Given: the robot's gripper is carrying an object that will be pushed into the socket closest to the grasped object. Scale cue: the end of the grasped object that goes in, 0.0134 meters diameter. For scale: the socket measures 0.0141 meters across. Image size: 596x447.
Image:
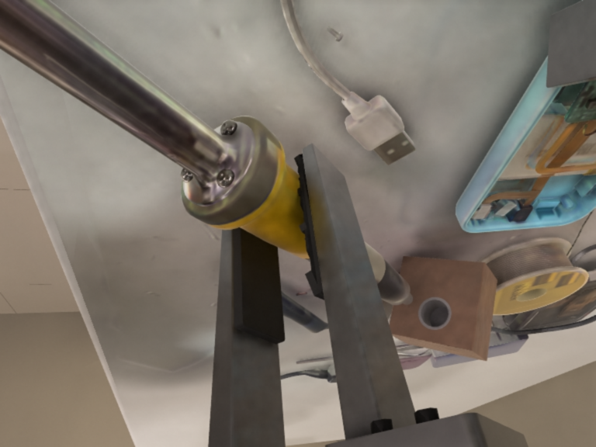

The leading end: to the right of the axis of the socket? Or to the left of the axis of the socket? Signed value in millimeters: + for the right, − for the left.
-7.3
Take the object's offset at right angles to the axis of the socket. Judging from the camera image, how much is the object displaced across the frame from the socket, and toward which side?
7.3 mm toward the left
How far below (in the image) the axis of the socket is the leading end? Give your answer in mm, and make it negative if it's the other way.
-4.0
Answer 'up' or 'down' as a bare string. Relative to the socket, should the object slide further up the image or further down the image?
down
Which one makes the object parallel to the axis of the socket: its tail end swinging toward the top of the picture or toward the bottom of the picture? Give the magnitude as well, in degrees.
0°
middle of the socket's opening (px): (434, 313)
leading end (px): (407, 298)
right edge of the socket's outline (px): (448, 310)
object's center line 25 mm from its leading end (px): (386, 283)
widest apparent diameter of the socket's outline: 28 px
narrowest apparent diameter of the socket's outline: 27 px
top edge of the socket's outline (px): (432, 299)
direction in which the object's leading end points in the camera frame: [0.57, 0.40, 0.72]
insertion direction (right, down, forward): [0.56, 0.41, 0.72]
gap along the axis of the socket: 17.7 mm
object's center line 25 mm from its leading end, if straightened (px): (386, 283)
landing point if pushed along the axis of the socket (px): (419, 308)
